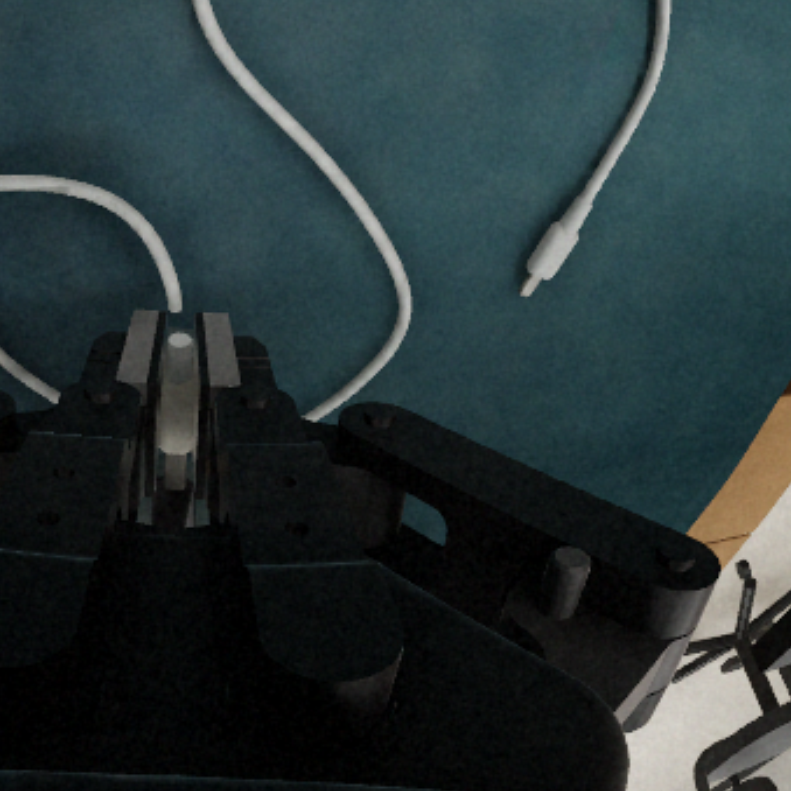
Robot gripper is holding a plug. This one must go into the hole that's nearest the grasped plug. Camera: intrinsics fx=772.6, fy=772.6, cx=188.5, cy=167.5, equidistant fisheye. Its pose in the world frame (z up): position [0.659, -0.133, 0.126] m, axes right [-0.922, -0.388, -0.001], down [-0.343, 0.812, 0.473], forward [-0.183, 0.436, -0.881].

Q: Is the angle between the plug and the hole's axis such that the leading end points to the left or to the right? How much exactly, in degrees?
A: Right, 4 degrees

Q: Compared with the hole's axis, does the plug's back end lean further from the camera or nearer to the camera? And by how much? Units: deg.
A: Nearer, 1 degree

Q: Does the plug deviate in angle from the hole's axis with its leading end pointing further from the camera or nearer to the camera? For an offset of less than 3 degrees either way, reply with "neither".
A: neither

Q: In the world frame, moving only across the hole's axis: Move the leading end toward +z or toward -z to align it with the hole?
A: +z

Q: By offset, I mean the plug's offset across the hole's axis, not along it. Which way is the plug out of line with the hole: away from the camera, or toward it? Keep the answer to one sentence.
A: It is out of line away from the camera.

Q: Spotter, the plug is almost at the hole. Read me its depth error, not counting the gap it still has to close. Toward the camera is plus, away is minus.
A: -9.5 mm

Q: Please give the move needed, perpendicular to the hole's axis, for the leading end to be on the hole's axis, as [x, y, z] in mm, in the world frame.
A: [0.1, 0.0, 9.5]

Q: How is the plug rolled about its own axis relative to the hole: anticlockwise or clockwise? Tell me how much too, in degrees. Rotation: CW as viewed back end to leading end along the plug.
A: Clockwise, 1 degree

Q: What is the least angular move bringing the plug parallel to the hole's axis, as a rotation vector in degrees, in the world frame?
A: [1, 0, -4]
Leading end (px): [175, 467]
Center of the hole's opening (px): [173, 509]
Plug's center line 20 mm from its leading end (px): [177, 403]
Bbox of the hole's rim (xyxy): [152, 479, 193, 540]
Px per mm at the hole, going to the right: 4.9
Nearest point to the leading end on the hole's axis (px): [174, 502]
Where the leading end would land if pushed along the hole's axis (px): [174, 474]
